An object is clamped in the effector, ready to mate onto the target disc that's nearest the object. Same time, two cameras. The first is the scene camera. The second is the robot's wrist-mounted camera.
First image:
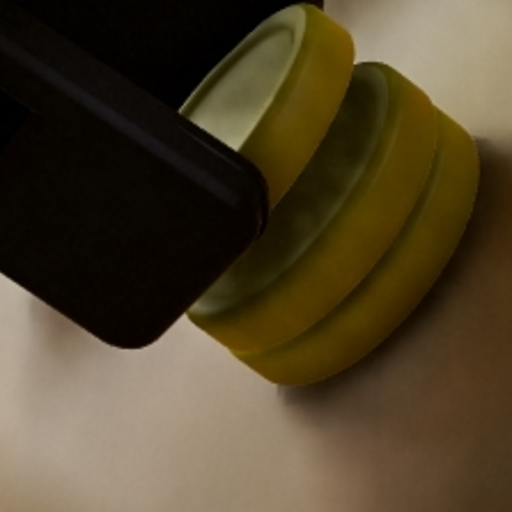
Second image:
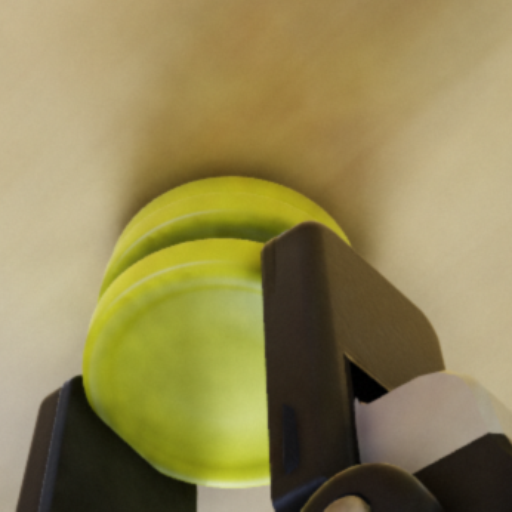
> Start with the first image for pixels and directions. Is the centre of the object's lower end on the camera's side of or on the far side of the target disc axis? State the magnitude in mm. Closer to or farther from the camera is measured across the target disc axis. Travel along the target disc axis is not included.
far side, 0.3 mm
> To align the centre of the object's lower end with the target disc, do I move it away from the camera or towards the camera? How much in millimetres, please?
towards, 0.3 mm
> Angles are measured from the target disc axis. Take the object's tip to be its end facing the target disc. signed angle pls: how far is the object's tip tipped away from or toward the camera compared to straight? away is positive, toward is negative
-4°
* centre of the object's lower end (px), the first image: (250, 162)
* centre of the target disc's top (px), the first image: (278, 187)
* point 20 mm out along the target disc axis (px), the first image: (119, 68)
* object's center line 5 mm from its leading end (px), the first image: (209, 133)
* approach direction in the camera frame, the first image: [0.80, 0.58, 0.13]
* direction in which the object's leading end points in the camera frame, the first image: [0.81, 0.59, 0.06]
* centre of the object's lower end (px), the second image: (226, 352)
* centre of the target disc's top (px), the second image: (229, 332)
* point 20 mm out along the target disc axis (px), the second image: (224, 443)
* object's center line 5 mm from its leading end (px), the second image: (224, 381)
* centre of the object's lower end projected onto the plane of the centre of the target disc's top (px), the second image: (227, 334)
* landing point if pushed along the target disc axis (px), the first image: (279, 184)
